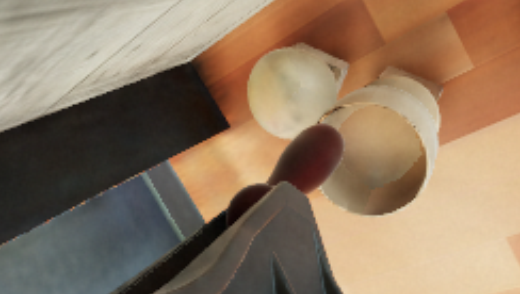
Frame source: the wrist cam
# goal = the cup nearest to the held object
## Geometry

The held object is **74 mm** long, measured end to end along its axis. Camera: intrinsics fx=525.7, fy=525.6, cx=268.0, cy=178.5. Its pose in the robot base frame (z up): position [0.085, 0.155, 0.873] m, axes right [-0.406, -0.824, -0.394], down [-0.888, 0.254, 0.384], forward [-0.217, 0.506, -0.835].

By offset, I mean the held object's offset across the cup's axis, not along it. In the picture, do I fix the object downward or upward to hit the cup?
Fix it downward in the picture.
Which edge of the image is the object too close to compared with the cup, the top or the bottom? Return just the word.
top
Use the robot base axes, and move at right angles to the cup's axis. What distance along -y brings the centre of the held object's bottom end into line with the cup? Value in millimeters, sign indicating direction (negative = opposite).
+12.3
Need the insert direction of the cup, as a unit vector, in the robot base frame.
[0.00, 0.00, -1.00]
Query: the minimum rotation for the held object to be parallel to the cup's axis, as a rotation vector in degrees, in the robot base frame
[-2, 0, 0]
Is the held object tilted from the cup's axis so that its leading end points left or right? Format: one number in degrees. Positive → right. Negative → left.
-1
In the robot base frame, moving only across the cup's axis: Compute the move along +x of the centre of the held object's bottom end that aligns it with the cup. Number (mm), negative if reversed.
-11.7
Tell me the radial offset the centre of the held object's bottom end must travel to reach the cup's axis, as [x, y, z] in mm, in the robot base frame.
[-11.7, -12.3, 0.0]
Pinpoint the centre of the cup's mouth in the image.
(365,162)
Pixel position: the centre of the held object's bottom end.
(323,144)
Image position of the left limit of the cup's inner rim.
(308,153)
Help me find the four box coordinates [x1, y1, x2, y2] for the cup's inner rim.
[309, 104, 425, 215]
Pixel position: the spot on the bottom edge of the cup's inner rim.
(360,214)
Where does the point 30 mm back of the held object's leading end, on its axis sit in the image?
(298,172)
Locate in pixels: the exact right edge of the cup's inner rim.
(425,171)
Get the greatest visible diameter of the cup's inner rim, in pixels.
120 px
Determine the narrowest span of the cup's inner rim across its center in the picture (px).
108 px
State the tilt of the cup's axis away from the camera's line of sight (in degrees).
25°
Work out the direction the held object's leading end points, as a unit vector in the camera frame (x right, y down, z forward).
[0.37, -0.37, 0.85]
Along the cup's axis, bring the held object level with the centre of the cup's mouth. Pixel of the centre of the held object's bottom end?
(324,143)
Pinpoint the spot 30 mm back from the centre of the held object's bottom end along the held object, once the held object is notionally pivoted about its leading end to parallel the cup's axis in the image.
(296,173)
